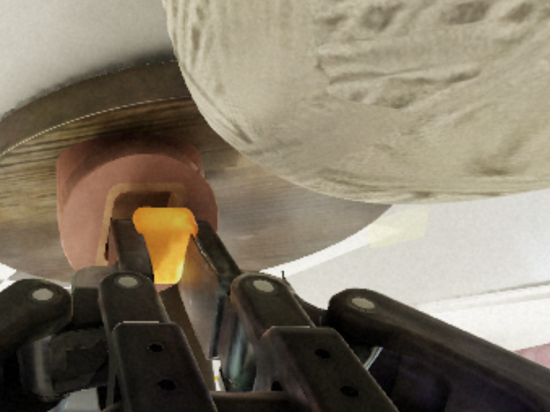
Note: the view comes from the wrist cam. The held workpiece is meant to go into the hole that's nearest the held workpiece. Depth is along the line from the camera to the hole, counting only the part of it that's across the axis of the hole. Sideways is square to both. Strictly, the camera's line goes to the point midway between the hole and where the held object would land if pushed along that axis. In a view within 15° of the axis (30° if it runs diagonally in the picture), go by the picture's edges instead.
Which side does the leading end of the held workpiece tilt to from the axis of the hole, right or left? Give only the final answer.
Right
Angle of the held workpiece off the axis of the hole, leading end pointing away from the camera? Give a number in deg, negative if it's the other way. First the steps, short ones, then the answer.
If it were straight, the held workpiece would be seen about 31° from end-on
It's seen about 39° from end-on
Its back end leans 39 - 31 = 8° away from the camera, so its leading end points toward the camera
So: -8
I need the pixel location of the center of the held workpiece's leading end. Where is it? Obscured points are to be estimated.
(155, 233)
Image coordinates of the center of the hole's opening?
(140, 228)
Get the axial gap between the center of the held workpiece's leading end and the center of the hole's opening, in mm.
3.6 mm
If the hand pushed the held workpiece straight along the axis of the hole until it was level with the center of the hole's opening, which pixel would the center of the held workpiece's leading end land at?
(153, 227)
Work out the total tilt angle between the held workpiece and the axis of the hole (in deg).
12 degrees
